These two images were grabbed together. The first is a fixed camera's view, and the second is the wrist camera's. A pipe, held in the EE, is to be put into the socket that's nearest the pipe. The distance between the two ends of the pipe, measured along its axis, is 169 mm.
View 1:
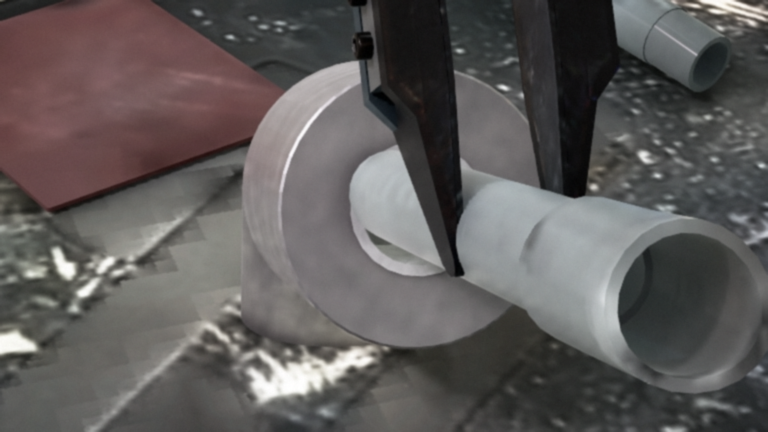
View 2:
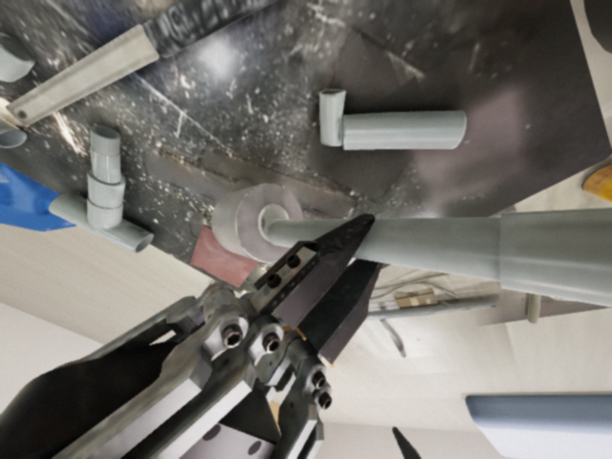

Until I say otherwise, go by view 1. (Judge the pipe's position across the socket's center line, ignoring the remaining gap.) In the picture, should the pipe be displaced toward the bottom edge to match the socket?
Yes

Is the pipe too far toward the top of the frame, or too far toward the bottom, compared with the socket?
Too far toward the top

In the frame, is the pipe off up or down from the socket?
up

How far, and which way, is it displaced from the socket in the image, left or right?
6 mm left
